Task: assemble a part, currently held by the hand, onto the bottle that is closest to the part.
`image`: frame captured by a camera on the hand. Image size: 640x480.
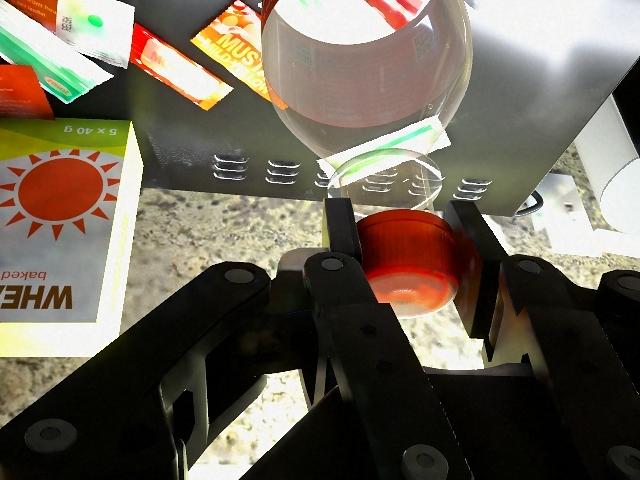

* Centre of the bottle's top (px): [384, 191]
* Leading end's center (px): [398, 241]
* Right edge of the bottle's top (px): [442, 181]
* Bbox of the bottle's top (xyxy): [327, 152, 441, 224]
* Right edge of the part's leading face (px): [453, 236]
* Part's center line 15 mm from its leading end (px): [401, 289]
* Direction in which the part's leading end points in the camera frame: [0.01, -0.83, 0.55]
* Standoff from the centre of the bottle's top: 17.5 mm
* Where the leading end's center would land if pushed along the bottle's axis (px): [390, 190]
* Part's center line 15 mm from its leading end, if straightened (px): [406, 289]
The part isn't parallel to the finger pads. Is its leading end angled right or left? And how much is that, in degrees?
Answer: Right, 1°
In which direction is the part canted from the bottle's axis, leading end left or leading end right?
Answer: Right
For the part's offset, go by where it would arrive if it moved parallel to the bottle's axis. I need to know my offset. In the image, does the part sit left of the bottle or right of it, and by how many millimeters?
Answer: Right of it, 1.6 mm
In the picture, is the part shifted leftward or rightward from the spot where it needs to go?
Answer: It's shifted rightward.
